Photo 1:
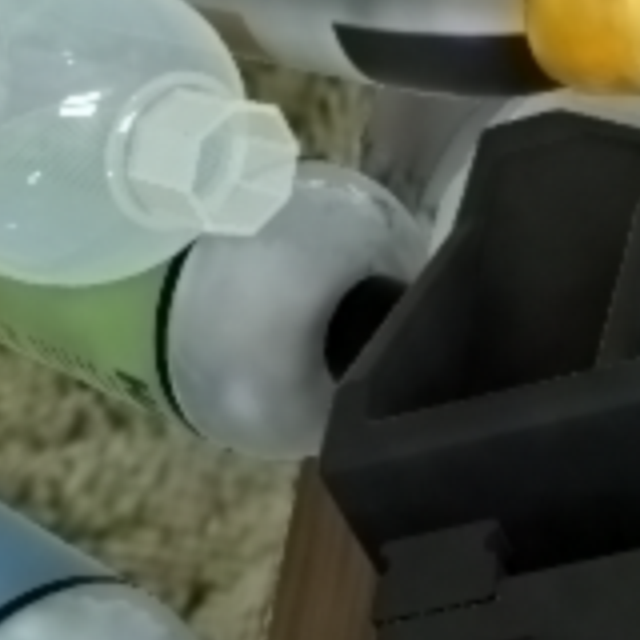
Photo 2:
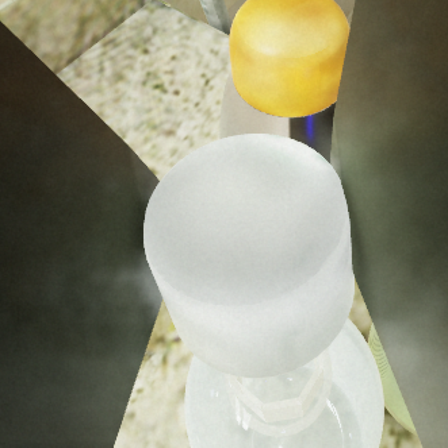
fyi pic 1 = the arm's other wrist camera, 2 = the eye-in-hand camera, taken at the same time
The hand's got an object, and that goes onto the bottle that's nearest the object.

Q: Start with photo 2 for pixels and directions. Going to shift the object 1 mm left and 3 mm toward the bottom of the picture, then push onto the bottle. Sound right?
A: No. That move goes the wrong way. Tilt the object's tail end 3° right and 10° toward the bottom of the picture, pivoting on its leading end. Shift the object 1 mm left and 3 mm toward the top of the picture. Then guide it straight on.
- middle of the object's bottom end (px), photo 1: (490, 254)
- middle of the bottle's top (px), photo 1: (244, 168)
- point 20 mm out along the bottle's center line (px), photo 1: (325, 190)
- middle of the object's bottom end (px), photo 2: (261, 279)
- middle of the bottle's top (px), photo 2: (274, 354)
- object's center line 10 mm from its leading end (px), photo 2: (252, 242)
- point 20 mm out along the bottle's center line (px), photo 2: (269, 329)
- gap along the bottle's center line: 57 mm
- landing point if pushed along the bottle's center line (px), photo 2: (279, 366)
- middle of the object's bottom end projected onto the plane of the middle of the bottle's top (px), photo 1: (234, 182)
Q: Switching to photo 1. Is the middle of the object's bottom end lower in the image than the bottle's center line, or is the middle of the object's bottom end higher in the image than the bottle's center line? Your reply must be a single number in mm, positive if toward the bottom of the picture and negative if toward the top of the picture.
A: 3
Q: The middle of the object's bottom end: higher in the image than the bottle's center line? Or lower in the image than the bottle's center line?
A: lower
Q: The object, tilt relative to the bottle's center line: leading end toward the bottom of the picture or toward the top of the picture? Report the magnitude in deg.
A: 10° down
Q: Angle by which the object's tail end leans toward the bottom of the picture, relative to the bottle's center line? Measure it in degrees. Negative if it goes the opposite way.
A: -10
